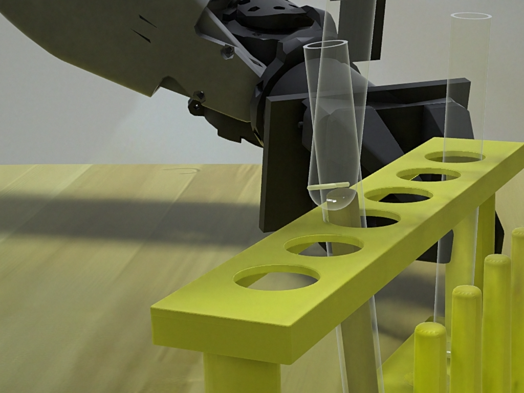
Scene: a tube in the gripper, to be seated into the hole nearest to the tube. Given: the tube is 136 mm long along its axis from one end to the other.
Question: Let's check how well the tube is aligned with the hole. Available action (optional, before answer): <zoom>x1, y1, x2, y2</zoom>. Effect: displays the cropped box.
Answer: <zoom>200, 60, 480, 340</zoom>
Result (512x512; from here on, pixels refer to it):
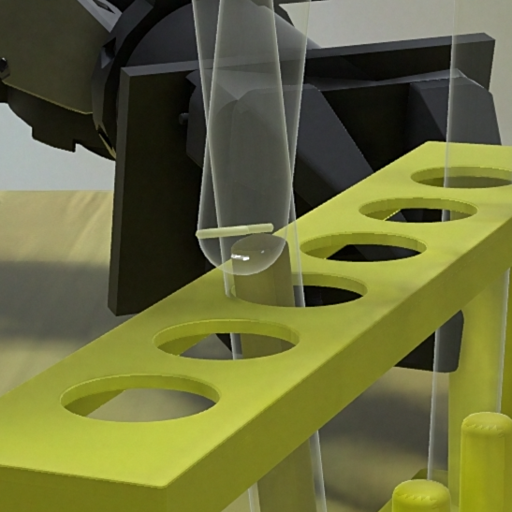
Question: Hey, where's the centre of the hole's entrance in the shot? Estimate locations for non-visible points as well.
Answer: x=226, y=339
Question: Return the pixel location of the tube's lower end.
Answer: x=237, y=274
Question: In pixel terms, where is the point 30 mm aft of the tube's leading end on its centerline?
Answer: x=257, y=83
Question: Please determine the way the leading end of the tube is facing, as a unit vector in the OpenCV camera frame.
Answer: [-0.09, 0.99, 0.10]
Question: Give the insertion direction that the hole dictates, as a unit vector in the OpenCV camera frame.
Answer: [0.02, 0.97, 0.24]
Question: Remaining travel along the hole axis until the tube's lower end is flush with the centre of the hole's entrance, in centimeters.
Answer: 1.00 cm
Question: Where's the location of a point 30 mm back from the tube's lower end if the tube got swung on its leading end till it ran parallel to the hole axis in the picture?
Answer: x=237, y=85
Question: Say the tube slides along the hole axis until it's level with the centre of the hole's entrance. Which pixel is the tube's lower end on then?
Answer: x=238, y=336
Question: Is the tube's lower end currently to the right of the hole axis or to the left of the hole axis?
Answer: right
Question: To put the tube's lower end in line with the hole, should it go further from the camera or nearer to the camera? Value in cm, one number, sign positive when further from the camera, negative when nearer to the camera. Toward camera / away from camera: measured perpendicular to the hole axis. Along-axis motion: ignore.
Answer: -0.18
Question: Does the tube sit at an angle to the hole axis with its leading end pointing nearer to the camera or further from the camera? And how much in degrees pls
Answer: nearer, 9 degrees
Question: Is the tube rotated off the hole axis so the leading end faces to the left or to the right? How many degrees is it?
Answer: left, 6 degrees
